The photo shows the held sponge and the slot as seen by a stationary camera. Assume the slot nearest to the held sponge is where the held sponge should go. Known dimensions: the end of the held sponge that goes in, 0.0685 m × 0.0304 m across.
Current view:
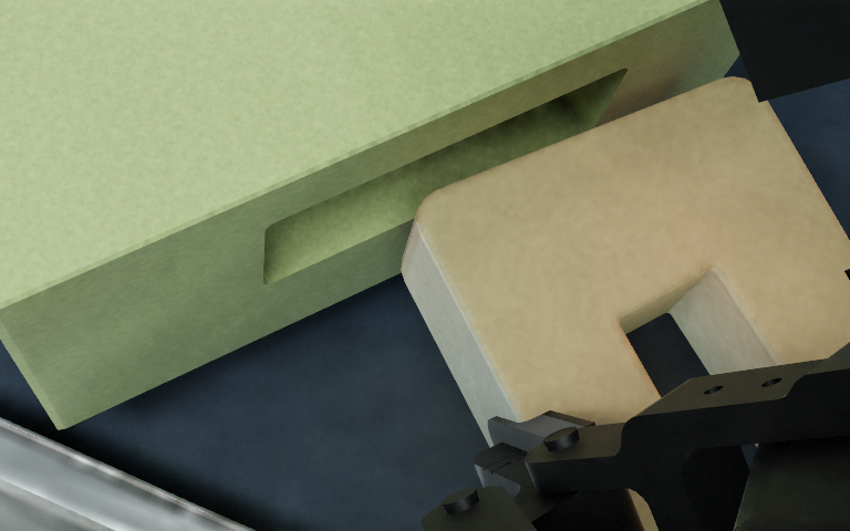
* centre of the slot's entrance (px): (442, 178)
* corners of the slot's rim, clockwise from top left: (265, 226), (630, 65), (587, 139), (263, 287)
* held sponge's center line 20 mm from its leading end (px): (614, 257)
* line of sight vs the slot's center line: 73.8 degrees
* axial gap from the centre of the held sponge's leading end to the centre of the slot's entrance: 6 mm
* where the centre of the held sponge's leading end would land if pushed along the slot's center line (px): (550, 135)
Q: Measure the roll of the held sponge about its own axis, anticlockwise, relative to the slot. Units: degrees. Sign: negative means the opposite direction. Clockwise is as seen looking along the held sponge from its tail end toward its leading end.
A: 1.1
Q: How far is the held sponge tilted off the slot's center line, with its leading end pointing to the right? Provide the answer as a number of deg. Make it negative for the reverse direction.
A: 3.3
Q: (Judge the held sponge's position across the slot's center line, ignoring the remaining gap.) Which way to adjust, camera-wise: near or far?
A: Near.
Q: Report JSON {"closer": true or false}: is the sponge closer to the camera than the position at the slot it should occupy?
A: {"closer": false}
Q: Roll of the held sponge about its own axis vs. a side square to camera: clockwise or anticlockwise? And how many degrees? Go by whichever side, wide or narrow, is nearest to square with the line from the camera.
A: clockwise, 20.6 degrees
